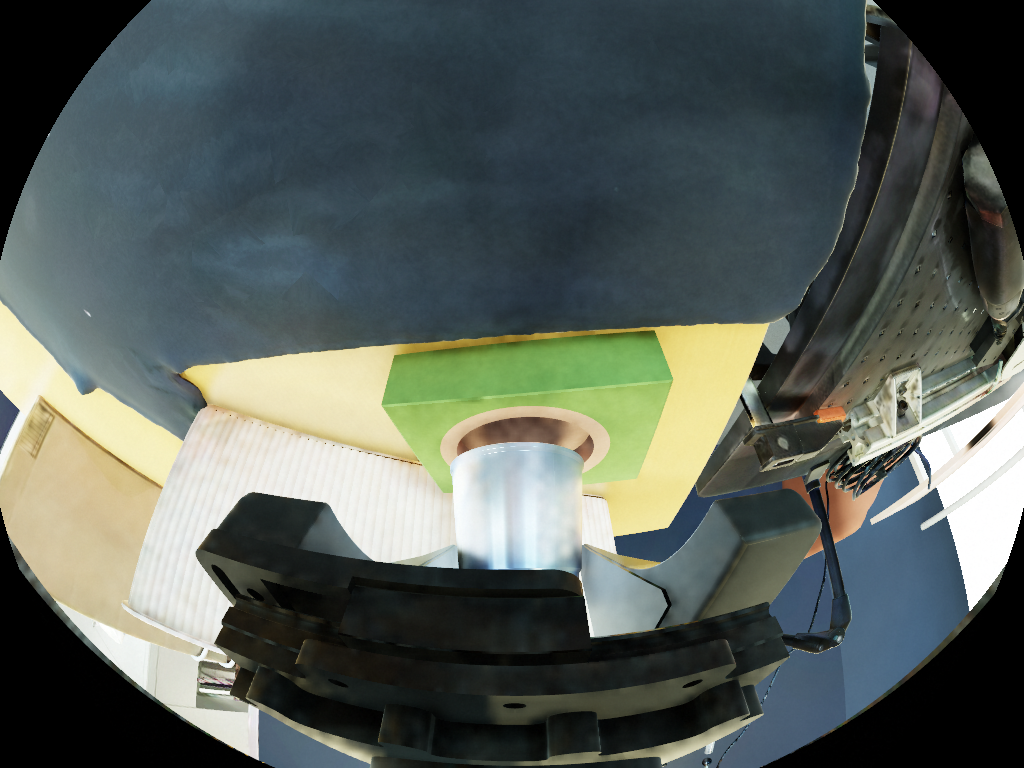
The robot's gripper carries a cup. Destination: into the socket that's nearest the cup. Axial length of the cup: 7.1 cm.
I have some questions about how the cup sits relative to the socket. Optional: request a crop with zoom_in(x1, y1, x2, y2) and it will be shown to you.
zoom_in(390, 340, 660, 610)
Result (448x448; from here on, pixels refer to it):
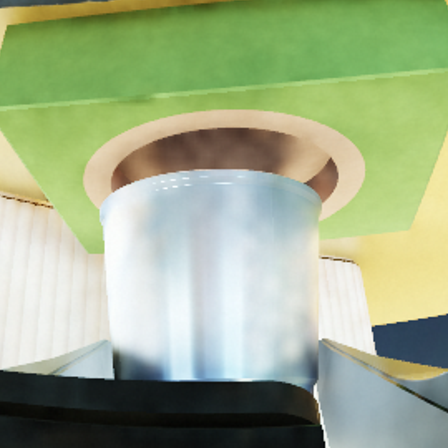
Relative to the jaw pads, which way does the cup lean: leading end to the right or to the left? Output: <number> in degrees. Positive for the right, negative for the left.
-2
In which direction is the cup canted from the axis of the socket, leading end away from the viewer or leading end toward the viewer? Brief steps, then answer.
Leading end at (210, 213)
30 mm back along its center line: (214, 310)
If it were straight, that would be at (212, 308)
The difference has a component of 2.6 px away from the viewer
At about 1.03 px/mm, that's 2.6 / 1.03 = 2.5 mm
Its back end leans asin(2.5 / 30) = 5° that way, so its leading end points toward the viewer
=> toward
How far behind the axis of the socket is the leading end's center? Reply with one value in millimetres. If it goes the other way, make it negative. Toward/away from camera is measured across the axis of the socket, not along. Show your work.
Leading end at (210, 213), socket at (224, 188)
Gap along the axis ≈ 10.2 mm
Pushed straight in, it lands at (210, 184)
Its miss has a component of 5.4 px toward the viewer
Scale that way ≈ 1.54 px/mm
Offset = 5.4 / 1.54 = 3.5 mm
=> -3.5
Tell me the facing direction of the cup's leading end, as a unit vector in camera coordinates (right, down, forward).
[-0.03, -0.82, 0.57]
